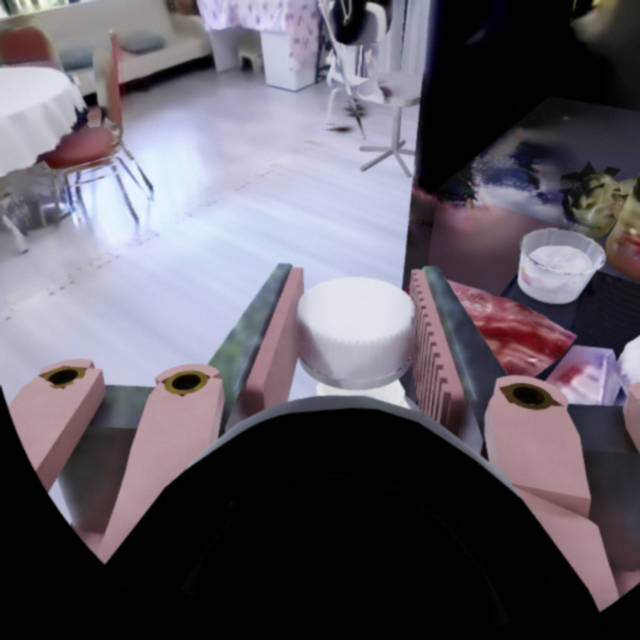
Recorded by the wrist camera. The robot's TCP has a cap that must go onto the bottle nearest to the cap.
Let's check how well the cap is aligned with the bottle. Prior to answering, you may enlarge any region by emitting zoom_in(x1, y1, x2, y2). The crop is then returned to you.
zoom_in(250, 290, 430, 470)
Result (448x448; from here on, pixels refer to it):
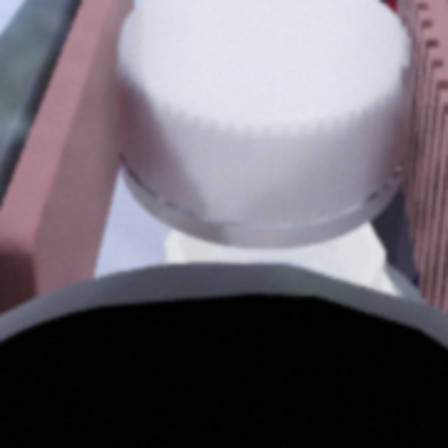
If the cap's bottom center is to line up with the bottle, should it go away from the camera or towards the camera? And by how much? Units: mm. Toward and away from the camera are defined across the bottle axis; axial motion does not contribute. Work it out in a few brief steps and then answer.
Bottom at [260, 153], bottle at [274, 247]
Gap along the axis ≈ 14.2 mm
Pushed straight on, it lands at [259, 236]
Its miss has a component of 10.9 px away from the camera
Scale that way ≈ 6.92 px/mm
Offset = 10.9 / 6.92 = 1.6 mm
So: 1.6 mm towards
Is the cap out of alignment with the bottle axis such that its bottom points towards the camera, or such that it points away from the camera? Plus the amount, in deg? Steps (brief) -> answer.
If it were straight, the cap would be seen about 42° from end-on
It's seen about 52° from end-on
Its top leans 52 - 42 = 10° away from the camera, so its bottom points towards the camera
So: 10° towards
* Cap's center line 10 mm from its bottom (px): [262, 75]
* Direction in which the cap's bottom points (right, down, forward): [0.02, 0.83, 0.56]
